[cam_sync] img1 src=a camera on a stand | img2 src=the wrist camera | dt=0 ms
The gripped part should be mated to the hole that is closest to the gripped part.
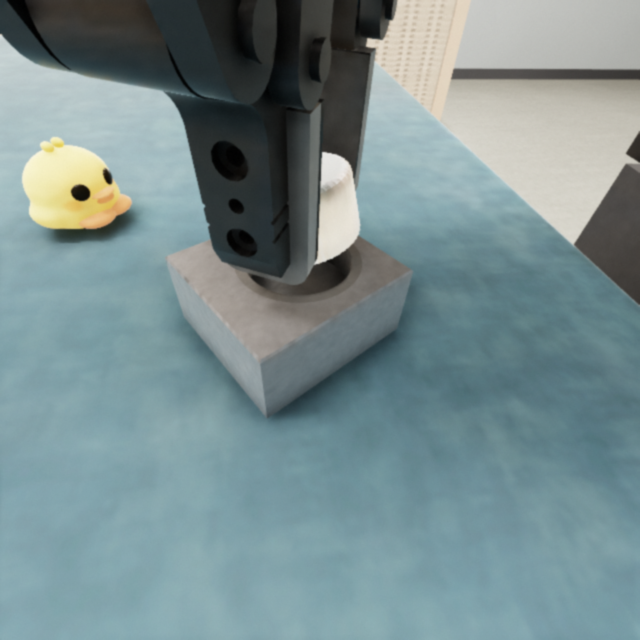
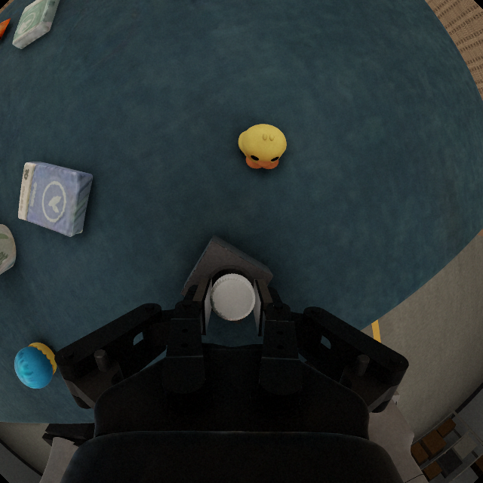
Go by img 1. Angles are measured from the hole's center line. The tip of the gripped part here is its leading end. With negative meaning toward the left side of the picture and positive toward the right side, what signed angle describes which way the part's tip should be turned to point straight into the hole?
-13°
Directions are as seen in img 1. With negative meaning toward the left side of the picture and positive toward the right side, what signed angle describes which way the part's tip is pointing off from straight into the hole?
+13°
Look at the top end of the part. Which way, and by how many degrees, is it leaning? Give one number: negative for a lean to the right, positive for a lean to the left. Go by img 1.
+13°
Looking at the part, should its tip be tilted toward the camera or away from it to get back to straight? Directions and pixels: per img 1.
away
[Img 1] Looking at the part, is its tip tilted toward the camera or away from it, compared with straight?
toward
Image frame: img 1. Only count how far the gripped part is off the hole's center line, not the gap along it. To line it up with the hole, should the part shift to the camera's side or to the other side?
the camera's side
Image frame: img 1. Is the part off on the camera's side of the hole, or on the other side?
the other side
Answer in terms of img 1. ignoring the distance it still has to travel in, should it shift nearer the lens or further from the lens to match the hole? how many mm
nearer the lens, 0.9 mm
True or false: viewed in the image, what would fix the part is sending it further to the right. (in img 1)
False
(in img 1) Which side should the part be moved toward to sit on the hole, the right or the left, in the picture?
left
